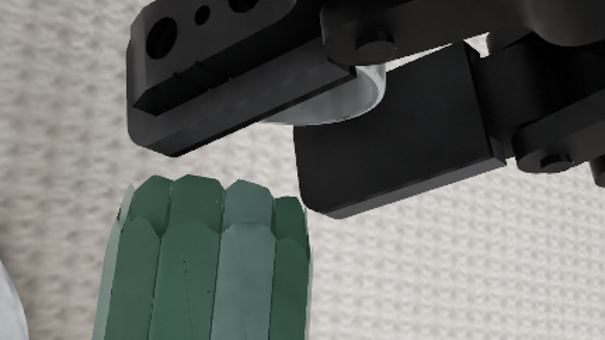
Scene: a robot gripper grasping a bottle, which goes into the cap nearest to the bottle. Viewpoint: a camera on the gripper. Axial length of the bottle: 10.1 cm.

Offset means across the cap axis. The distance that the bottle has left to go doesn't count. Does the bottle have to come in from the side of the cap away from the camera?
No
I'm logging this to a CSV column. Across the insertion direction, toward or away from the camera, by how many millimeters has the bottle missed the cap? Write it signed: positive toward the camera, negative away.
2.2
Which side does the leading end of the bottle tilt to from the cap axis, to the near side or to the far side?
far side
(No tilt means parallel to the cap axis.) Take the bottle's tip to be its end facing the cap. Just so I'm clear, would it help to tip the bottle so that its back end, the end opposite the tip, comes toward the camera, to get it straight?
No
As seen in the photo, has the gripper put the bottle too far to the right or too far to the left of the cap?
It has put it too far to the left.
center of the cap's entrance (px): (271, 88)
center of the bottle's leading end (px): (216, 200)
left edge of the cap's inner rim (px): (173, 79)
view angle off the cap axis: 69°
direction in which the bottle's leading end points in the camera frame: [0.11, -0.92, 0.38]
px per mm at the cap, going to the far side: 2.1
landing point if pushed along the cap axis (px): (229, 80)
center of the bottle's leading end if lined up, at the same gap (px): (261, 208)
